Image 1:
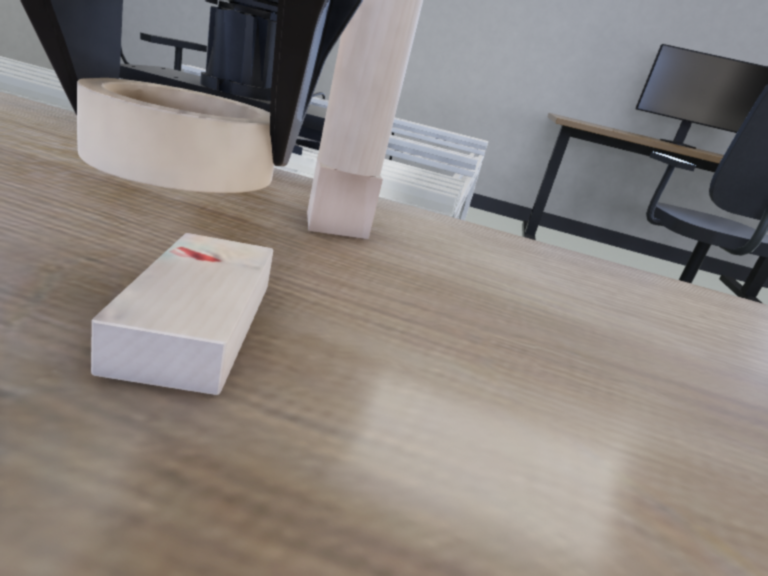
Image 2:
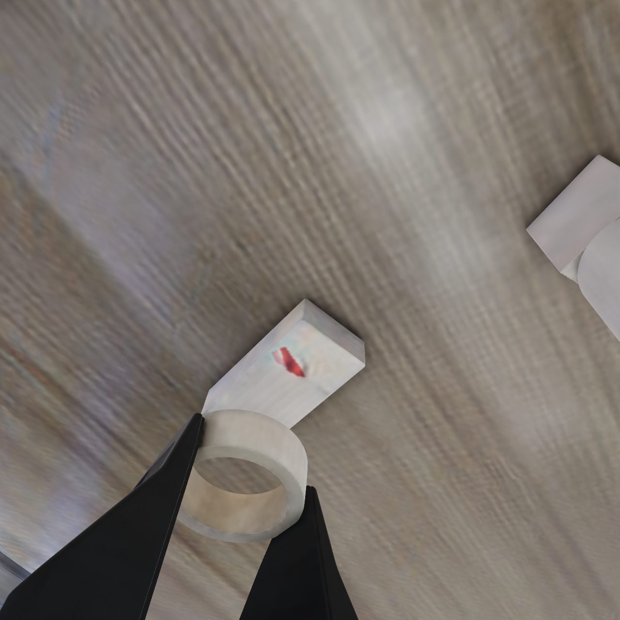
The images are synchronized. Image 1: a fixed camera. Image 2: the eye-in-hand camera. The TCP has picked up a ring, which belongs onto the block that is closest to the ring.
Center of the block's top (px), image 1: (201, 275)
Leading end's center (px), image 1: (181, 165)
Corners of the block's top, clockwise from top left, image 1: (88, 319), (184, 230), (274, 248), (227, 342)
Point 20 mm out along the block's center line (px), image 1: (206, 205)
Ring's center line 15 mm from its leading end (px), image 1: (186, 99)
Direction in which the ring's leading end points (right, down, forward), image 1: [-0.23, 0.89, 0.39]
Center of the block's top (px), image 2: (278, 392)
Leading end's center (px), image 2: (241, 458)
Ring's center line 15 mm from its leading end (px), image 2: (232, 497)
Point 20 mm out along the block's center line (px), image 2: (270, 431)
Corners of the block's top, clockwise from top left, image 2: (198, 416), (302, 316), (366, 367), (259, 455)
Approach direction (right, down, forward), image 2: [0.08, -0.51, 0.86]
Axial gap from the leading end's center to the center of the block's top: 30.7 mm
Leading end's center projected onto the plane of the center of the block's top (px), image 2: (257, 395)
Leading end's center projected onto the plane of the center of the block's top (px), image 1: (175, 282)

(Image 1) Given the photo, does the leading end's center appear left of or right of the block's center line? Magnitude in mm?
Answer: Left, 6.4 mm

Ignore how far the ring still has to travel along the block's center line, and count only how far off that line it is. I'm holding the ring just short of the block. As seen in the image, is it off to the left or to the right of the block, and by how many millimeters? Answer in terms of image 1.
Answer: To the left, 6.4 mm

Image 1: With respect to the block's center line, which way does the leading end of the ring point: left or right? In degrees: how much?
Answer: Left, 1°

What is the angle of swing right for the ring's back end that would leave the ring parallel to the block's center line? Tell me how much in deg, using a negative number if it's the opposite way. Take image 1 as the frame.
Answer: -1

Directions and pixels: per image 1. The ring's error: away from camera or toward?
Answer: Toward the camera.
